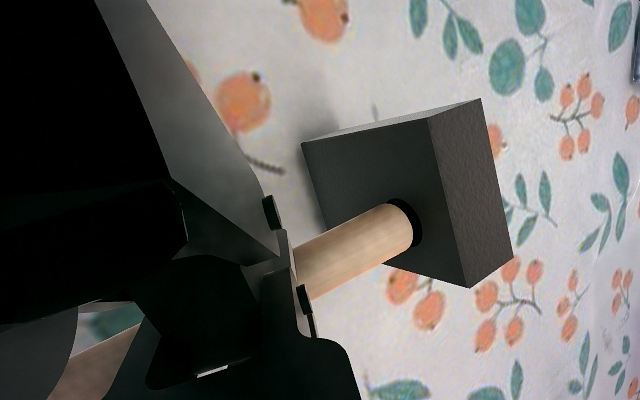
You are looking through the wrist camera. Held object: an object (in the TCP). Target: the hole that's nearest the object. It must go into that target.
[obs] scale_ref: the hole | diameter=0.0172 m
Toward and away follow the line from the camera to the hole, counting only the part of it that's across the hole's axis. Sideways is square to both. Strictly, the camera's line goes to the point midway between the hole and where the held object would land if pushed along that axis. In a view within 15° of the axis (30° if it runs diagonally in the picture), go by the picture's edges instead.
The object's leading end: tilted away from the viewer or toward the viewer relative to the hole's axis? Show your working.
Leading end at [402, 222]
50 mm back along its center line: [258, 297]
If it were straight, that would be at [261, 296]
The difference has a component of 3.5 px away from the viewer
At about 0.89 px/mm, that's 3.5 / 0.89 = 3.9 mm
Its rear end leans asin(3.9 / 50) = 4° that way, so its leading end points toward the viewer
Answer: Toward
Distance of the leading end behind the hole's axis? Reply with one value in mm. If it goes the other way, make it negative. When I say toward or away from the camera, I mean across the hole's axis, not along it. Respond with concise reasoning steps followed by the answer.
Leading end at [402, 222], hole at [402, 223]
Gap along the axis ≈ 2.3 mm
Pushed straight in, it lands at [407, 219]
Its miss has a component of 6.1 px toward the viewer
Scale that way ≈ 1.88 px/mm
Offset = 6.1 / 1.88 = 3.2 mm
Answer: -3.2
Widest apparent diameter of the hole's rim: 54 px
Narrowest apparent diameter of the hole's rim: 32 px
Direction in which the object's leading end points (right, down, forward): [0.85, -0.37, 0.38]
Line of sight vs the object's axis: 58 degrees
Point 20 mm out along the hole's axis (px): [354, 248]
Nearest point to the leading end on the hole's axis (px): [397, 225]
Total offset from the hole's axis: 3.2 mm
